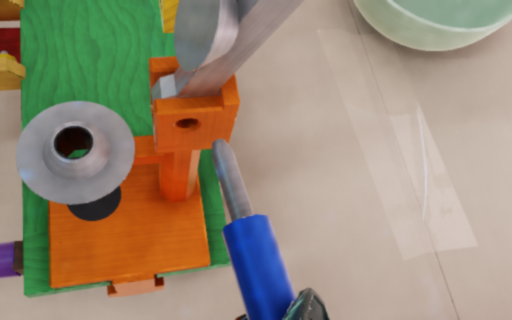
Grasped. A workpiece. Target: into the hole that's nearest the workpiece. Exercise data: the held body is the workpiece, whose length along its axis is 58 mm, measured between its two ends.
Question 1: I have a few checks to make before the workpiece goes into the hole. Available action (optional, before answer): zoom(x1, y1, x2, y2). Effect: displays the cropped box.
zoom(110, 40, 330, 260)
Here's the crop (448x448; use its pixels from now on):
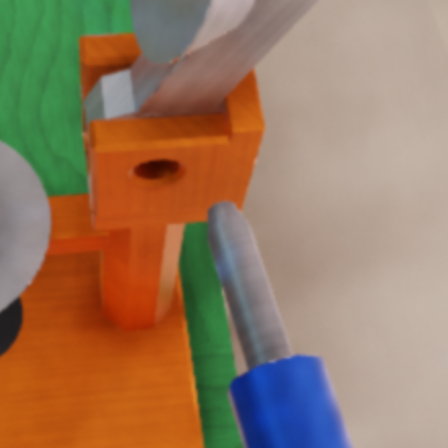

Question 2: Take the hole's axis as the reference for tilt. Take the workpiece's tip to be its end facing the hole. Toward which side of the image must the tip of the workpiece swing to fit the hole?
Right

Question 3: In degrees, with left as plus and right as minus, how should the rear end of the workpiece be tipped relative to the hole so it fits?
+7°

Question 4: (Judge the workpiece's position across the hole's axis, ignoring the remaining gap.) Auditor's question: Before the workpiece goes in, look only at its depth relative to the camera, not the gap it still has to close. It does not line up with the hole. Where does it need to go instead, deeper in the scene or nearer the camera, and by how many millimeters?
Deeper in the scene, 2.7 mm

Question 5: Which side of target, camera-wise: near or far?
Near.

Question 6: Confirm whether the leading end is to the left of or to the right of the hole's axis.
Right

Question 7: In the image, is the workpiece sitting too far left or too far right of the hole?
Right

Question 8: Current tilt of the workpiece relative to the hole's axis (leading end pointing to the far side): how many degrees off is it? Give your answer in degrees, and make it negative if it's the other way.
+2

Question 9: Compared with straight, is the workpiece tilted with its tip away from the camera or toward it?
It's tilted with its tip away from the camera.
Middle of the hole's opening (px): (157, 172)
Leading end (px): (220, 206)
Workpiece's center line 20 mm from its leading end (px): (263, 342)
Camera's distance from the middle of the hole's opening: 14.1 cm
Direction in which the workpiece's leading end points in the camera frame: [-0.31, -0.88, 0.37]
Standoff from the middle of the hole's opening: 0.0077 m
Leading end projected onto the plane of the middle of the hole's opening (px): (211, 155)
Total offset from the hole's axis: 0.0083 m
